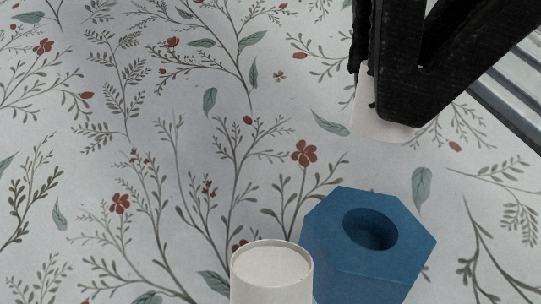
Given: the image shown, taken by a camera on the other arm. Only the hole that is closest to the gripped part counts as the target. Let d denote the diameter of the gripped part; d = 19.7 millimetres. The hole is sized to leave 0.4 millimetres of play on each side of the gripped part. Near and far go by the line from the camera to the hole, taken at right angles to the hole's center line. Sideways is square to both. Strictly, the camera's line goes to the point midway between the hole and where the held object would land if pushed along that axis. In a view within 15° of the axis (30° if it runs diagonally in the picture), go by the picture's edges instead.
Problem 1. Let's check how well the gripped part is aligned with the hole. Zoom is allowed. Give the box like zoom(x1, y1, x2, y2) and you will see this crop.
zoom(260, 50, 470, 260)
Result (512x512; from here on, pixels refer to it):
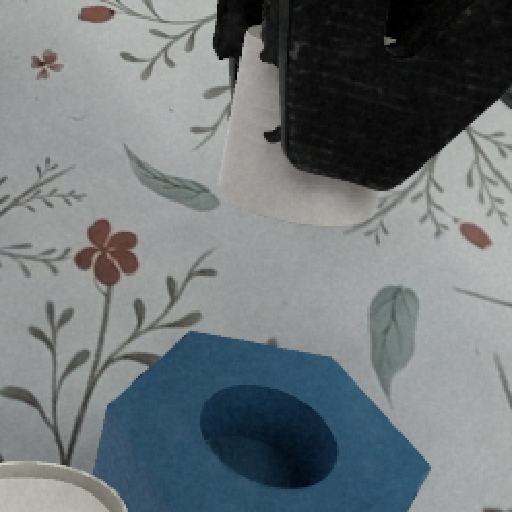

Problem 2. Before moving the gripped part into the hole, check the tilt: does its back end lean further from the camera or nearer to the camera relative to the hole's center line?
Further

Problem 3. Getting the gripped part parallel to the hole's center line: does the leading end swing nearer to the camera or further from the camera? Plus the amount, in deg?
Further, 9°

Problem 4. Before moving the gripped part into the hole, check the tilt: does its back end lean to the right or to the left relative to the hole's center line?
Left

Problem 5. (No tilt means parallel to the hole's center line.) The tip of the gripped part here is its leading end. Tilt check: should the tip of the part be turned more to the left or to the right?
left

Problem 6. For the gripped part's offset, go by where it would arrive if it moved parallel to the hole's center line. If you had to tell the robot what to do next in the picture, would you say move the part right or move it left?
I'd say move it right.

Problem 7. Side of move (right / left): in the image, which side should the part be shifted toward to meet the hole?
Right

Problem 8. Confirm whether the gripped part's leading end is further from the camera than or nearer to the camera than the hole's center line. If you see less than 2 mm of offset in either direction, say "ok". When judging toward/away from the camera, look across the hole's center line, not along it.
Further

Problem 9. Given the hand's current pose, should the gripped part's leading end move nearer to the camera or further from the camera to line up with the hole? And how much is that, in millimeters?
Nearer, 3.2 mm

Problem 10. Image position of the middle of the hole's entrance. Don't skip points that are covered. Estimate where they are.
[268, 433]

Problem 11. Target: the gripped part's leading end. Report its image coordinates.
[294, 196]

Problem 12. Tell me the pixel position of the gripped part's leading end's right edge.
[374, 213]

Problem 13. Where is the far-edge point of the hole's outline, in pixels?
[281, 390]

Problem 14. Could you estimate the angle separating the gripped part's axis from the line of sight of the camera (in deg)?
71°

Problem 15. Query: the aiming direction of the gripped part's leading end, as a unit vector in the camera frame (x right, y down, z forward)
[-0.07, 0.90, 0.43]

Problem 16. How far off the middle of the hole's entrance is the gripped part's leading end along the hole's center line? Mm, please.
38.2 mm

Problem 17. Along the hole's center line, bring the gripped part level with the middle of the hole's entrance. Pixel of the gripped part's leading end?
[226, 401]
